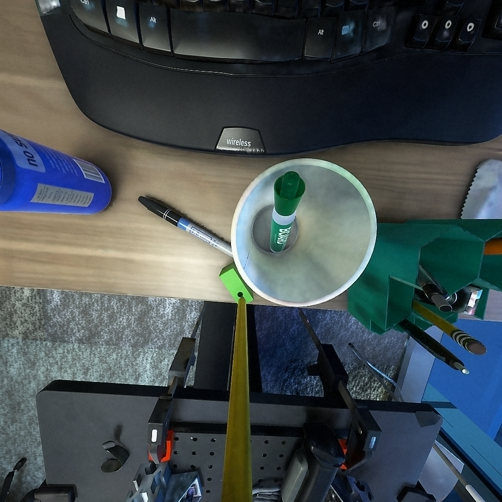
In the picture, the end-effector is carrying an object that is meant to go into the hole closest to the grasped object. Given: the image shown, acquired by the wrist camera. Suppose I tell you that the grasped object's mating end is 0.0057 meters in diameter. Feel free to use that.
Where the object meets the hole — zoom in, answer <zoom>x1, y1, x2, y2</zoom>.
<zoom>200, 250, 300, 350</zoom>
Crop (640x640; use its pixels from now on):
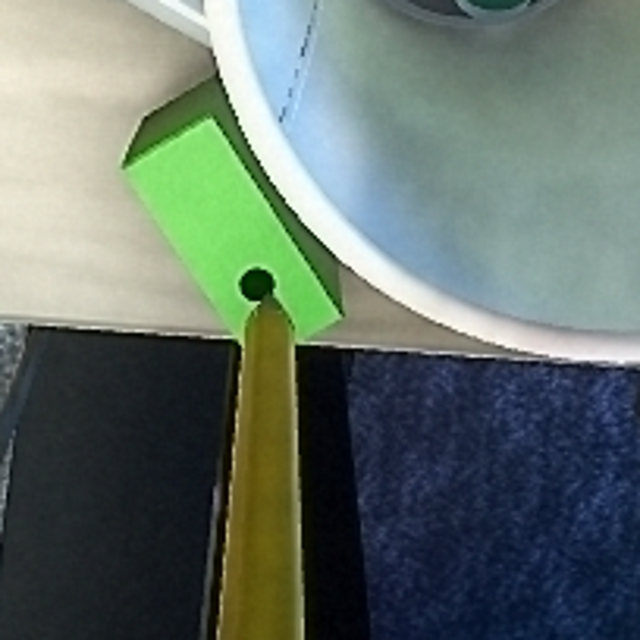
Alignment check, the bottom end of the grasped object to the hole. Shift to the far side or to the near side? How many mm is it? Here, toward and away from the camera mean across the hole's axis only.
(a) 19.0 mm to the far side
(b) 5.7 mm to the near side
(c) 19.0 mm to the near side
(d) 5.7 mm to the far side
d
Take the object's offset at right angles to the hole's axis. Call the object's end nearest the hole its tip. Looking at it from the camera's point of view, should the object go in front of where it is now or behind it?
behind
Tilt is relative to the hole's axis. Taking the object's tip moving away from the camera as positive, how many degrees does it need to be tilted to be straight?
-5.1°
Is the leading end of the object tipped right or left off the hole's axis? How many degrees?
0.1 degrees left
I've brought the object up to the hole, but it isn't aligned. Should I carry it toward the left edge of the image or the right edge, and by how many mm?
The left edge, 2.2 mm
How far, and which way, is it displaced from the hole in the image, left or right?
2.2 mm right
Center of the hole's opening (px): (257, 284)
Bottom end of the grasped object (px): (270, 290)
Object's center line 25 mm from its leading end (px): (268, 355)
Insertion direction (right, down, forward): [-0.04, -0.18, 0.98]
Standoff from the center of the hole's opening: 14.2 mm
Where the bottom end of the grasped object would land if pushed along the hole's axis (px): (271, 255)
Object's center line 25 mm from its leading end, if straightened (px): (267, 370)
